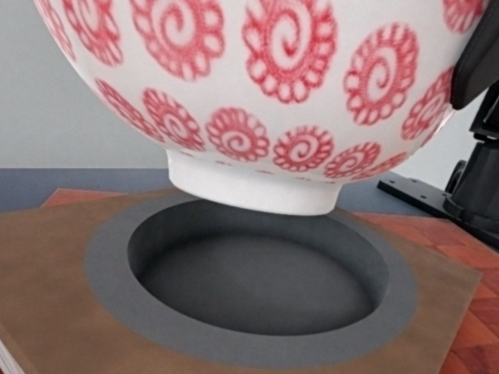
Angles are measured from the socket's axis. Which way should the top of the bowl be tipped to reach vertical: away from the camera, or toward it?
toward

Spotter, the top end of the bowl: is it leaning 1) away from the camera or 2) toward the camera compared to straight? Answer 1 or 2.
1

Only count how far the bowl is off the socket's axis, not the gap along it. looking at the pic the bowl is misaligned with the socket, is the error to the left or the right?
to the left

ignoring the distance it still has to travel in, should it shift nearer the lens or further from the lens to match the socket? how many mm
nearer the lens, 3.0 mm

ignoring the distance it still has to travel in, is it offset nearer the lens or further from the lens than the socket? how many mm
further from the lens, 3.0 mm

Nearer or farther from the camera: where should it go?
nearer
